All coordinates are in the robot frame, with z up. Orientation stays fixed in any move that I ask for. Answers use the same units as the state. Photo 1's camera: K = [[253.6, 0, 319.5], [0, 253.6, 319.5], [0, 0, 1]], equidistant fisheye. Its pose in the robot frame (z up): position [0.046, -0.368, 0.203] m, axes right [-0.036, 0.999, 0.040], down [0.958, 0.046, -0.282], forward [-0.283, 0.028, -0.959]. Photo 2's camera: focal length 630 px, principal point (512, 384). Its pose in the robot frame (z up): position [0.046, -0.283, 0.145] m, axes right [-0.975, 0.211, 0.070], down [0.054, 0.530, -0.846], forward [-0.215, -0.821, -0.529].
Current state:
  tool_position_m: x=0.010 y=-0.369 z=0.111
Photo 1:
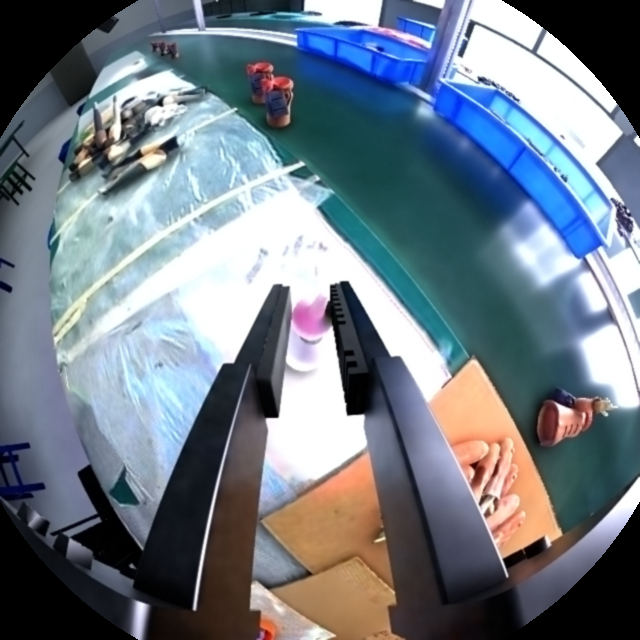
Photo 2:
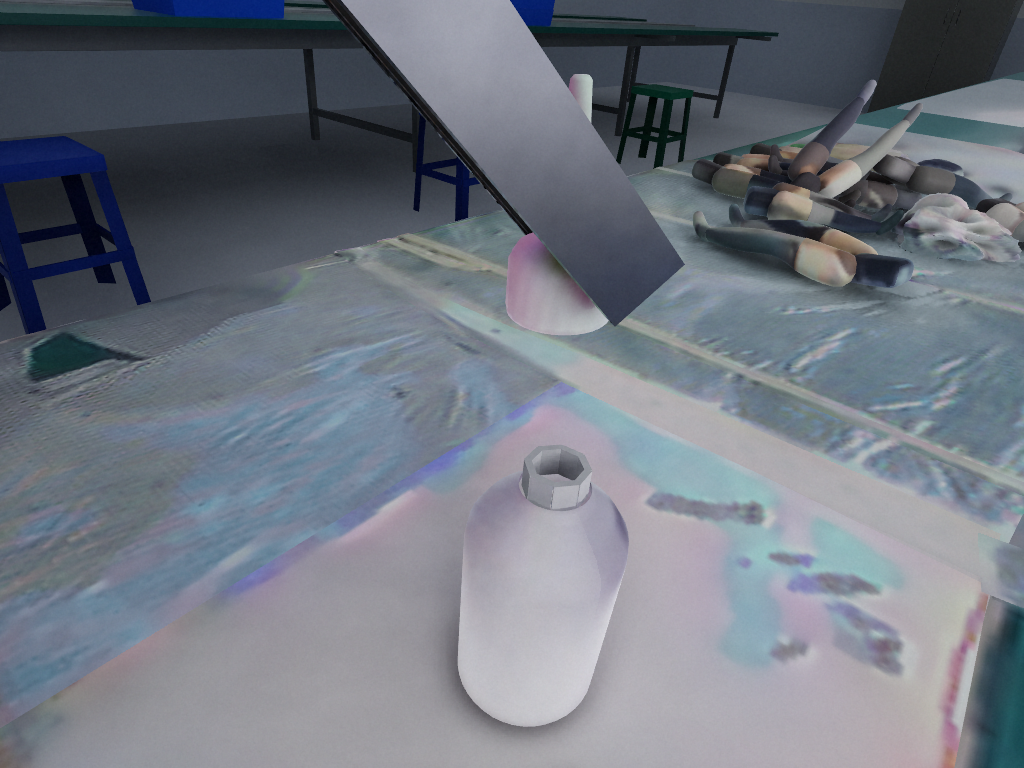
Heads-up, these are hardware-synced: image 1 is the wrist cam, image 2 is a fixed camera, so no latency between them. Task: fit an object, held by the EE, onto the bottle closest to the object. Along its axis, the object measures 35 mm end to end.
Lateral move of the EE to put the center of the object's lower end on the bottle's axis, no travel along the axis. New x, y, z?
x=0.007 y=-0.369 z=0.111
